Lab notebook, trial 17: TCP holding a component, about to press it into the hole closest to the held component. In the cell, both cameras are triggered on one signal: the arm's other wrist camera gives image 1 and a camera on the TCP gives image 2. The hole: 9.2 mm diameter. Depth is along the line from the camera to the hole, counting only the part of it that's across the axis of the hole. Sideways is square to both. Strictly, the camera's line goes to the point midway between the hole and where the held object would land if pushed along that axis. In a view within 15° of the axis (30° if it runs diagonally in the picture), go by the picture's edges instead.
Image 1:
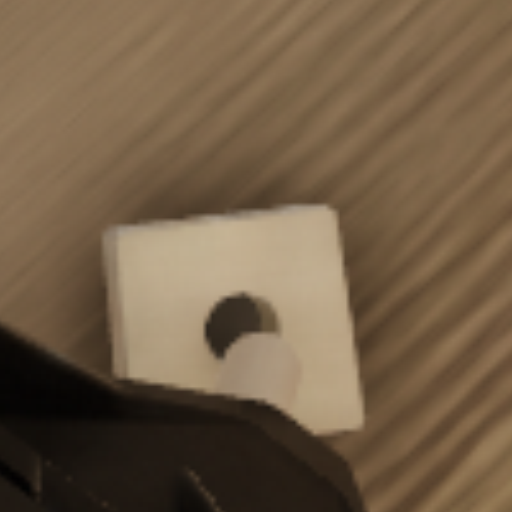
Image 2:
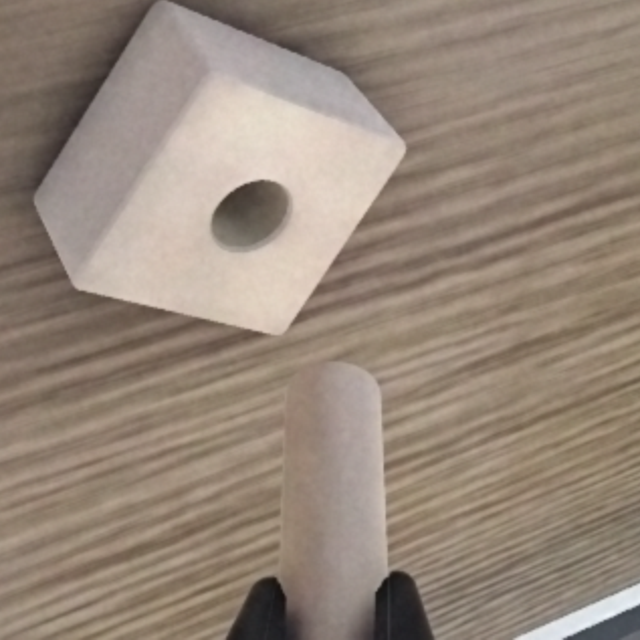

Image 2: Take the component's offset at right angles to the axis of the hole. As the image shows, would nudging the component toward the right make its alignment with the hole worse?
No
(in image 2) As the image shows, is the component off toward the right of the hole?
No
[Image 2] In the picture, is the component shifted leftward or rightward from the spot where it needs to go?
It's shifted leftward.
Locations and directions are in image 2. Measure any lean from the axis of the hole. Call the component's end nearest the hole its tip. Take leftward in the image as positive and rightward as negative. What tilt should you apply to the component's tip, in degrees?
24°
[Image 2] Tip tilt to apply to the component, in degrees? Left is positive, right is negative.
+24°
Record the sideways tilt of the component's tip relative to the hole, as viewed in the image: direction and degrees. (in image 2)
Right, 24°
